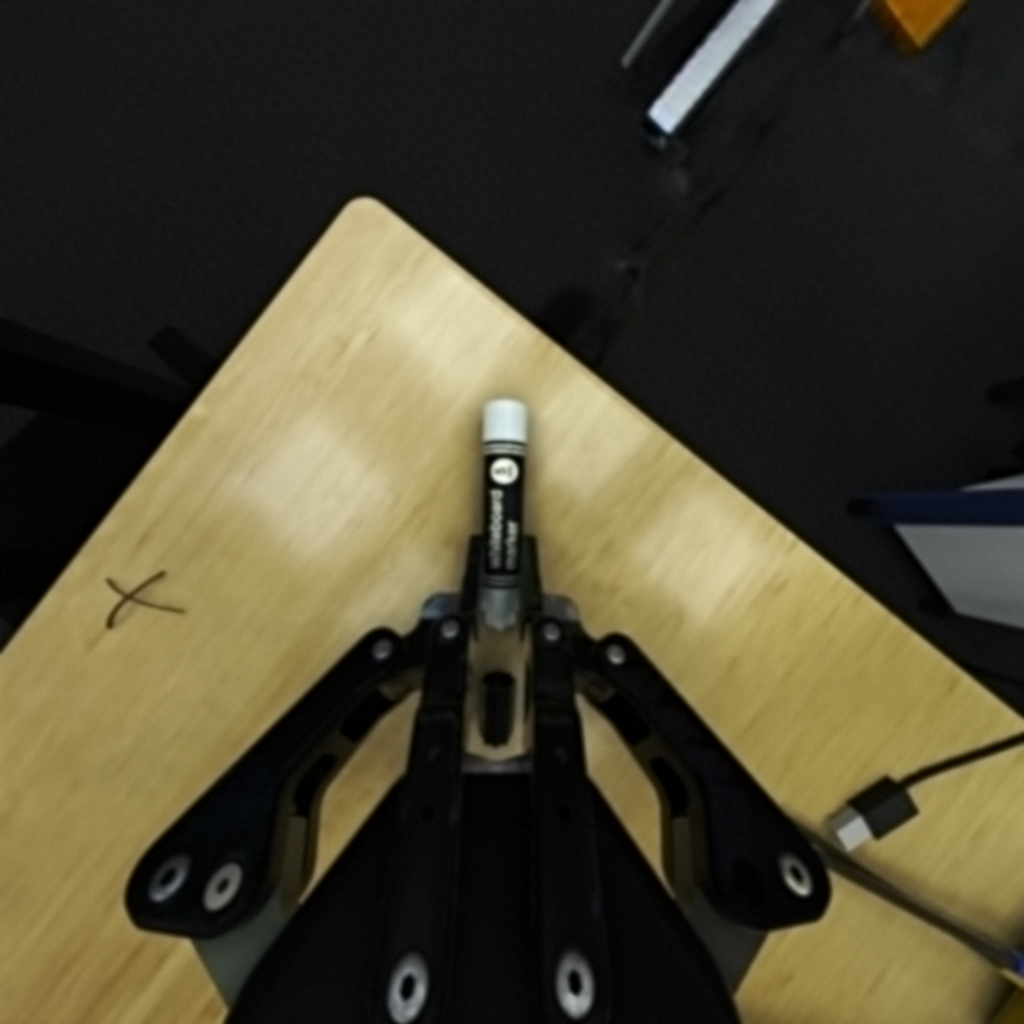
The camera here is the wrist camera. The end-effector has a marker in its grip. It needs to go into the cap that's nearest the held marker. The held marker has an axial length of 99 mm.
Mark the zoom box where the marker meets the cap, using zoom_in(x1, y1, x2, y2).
zoom_in(400, 550, 610, 760)
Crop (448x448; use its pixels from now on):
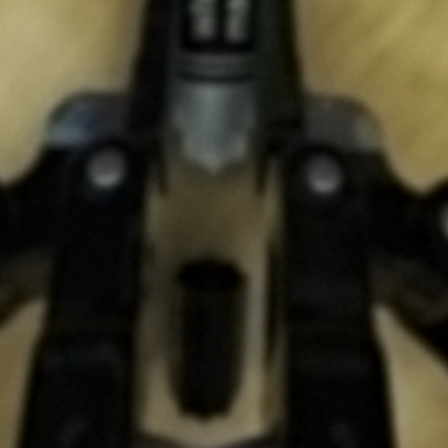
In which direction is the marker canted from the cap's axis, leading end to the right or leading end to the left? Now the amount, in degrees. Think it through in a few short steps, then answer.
Leading end at (213, 171)
30 mm back along its center line: (216, 29)
If it were straight, that would be at (218, 29)
The difference has a component of 1.9 px to the left
At about 4.8 px/mm, that's 1.9 / 4.8 = 0.4 mm
Its rear end leans asin(0.4 / 30) = 1° that way, so its leading end points to the right
Answer: Right, 1 degree
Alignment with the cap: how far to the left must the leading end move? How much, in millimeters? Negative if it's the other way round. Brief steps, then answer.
Leading end at (213, 171), cap at (209, 276)
Gap along the axis ≈ 23.2 mm
Pushed straight in, it lands at (208, 280)
Its miss has a component of 0.3 px to the left
Scale that way ≈ 4.72 px/mm
Offset = 0.3 / 4.72 = 0.1 mm
Answer: -0.1
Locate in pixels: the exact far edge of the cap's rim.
(210, 258)
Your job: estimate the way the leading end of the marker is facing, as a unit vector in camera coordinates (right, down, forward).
[-0.03, 1.00, 0.03]
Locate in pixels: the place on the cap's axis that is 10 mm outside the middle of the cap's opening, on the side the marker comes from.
(211, 230)
